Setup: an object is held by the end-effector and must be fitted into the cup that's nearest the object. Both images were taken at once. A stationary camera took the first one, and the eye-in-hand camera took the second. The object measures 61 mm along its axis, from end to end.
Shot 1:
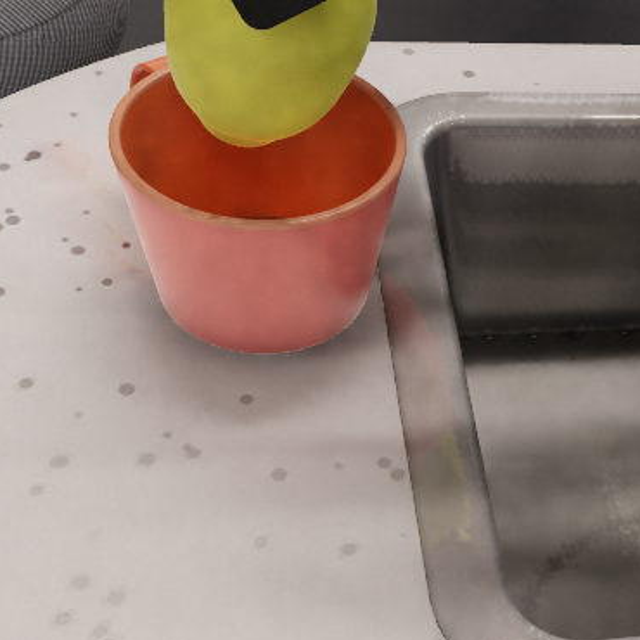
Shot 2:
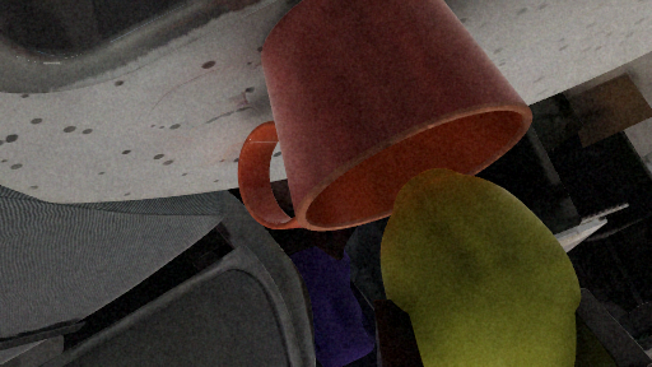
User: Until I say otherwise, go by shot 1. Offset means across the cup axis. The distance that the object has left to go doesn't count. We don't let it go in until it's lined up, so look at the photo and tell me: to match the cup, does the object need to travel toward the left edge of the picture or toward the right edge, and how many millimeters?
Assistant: Toward the right edge, 4.4 mm
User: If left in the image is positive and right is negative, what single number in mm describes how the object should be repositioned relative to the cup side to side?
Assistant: -4.4 mm
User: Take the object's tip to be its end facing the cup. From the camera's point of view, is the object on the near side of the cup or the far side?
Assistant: The near side.
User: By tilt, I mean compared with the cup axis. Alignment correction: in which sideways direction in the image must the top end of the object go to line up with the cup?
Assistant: Left
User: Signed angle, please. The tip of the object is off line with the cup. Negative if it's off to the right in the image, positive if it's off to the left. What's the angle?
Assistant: 12°
